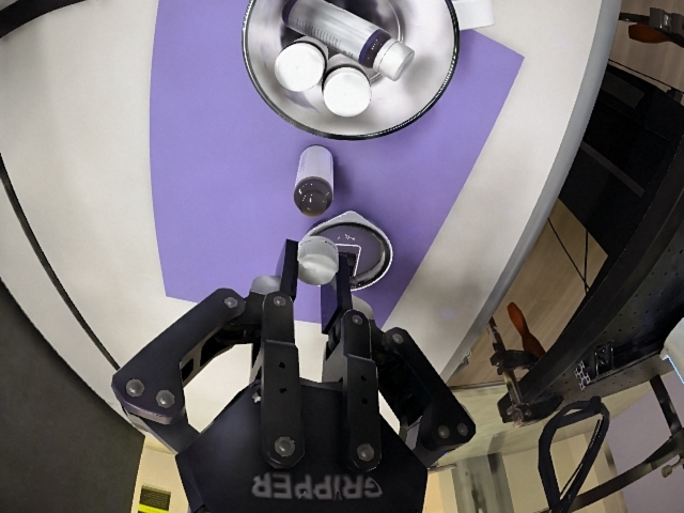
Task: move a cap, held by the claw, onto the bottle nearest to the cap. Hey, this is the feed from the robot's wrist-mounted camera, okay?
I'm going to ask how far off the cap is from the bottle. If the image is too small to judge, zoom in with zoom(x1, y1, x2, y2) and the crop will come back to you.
zoom(240, 160, 380, 300)
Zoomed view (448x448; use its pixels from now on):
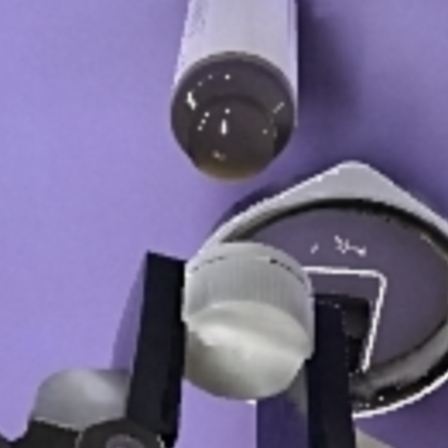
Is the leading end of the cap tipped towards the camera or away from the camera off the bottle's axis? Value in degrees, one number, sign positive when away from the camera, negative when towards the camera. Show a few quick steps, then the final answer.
Leading end at (243, 293)
10 mm back along its center line: (242, 338)
If it were straight, that would be at (241, 337)
The difference has a component of 0.9 px away from the camera
At about 4.85 px/mm, that's 0.9 / 4.85 = 0.2 mm
Its tail end leans asin(0.2 / 10) = 1° that way, so its leading end points towards the camera
Answer: -1
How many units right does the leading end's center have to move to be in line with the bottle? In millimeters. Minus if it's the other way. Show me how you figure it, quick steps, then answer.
Leading end at (243, 293), bottle at (230, 146)
Gap along the axis ≈ 35.1 mm
Pushed straight on, it lands at (248, 168)
Its miss has a component of 19.2 px right
Scale that way ≈ 5.49 px/mm
Offset = 19.2 / 5.49 = 3.5 mm
Answer: -3.5
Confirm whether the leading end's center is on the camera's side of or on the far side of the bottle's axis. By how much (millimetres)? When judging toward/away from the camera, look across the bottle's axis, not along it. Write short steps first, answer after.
Leading end at (243, 293), bottle at (230, 146)
Gap along the axis ≈ 35.1 mm
Pushed straight on, it lands at (248, 168)
Its miss has a component of 20.8 px away from the camera
Scale that way ≈ 4.57 px/mm
Offset = 20.8 / 4.57 = 4.6 mm
Answer: far side, 4.6 mm
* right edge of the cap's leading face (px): (312, 296)
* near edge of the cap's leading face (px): (246, 240)
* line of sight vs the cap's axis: 42°
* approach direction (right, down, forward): [-0.03, -0.66, 0.75]
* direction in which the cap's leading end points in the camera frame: [-0.04, -0.68, 0.73]
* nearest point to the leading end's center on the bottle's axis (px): (222, 270)
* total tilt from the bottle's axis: 1°
